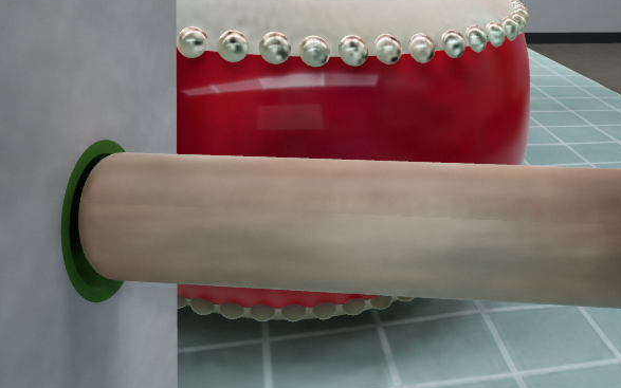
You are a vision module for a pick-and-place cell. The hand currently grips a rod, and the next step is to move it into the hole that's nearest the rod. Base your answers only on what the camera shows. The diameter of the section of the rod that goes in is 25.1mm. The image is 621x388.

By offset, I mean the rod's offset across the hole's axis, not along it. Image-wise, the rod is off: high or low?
High
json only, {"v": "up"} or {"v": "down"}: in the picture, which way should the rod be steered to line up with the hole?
{"v": "down"}
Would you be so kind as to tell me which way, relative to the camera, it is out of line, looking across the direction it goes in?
Toward the camera
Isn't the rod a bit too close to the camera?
Yes
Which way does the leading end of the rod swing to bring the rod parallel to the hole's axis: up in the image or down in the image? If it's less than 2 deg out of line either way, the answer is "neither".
neither
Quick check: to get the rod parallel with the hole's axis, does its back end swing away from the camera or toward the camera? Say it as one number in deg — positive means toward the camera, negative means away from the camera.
-1
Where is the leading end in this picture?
(105, 215)
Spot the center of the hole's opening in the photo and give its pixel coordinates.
(106, 221)
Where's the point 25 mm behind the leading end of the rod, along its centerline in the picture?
(234, 221)
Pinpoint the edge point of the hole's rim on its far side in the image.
(135, 222)
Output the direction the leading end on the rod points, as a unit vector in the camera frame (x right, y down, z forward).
[-1.00, -0.04, -0.01]
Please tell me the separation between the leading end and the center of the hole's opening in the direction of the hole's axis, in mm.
1.5 mm
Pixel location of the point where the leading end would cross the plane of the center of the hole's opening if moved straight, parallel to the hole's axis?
(97, 215)
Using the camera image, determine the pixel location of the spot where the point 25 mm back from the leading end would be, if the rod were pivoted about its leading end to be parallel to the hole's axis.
(234, 223)
